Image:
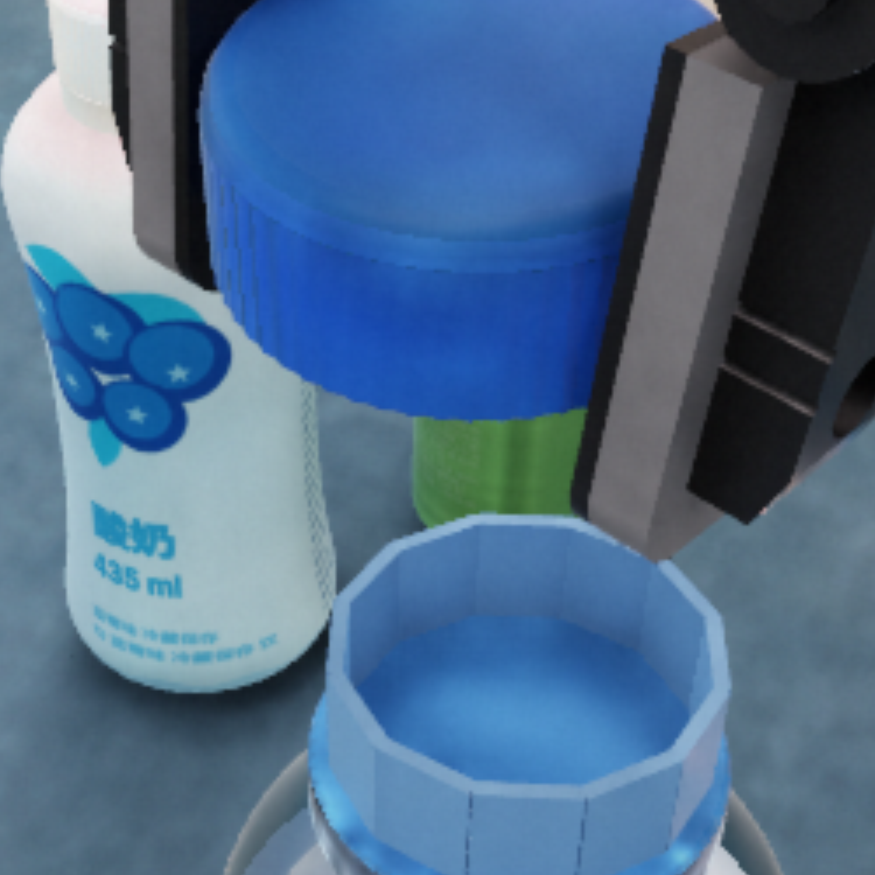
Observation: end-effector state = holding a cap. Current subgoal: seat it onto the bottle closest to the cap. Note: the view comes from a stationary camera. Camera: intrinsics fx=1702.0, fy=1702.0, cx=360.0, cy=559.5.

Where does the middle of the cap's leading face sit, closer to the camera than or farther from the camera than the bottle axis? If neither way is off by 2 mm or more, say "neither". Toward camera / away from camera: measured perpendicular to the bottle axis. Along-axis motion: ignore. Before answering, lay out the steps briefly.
Leading end at (473, 243), bottle at (527, 643)
Gap along the axis ≈ 32.5 mm
Pushed straight on, it lands at (458, 557)
Its miss has a component of 81.3 px farther from the camera
Scale that way ≈ 7.9 px/mm
Offset = 81.3 / 7.9 = 10.3 mm
Final answer: Farther
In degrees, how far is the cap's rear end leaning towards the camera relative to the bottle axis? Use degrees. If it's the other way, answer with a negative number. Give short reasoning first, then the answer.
If it were straight, the cap would be seen about 58° from end-on
It's seen about 52° from end-on
Its rear end leans 58 - 52 = 6° closer to the camera, so its leading end points farther from the camera
Final answer: 6
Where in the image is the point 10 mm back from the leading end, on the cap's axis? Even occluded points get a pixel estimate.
(477, 132)
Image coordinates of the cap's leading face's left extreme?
(214, 231)
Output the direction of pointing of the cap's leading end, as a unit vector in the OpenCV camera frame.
[0.02, 0.67, 0.74]
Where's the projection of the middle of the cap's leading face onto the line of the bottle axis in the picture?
(555, 324)
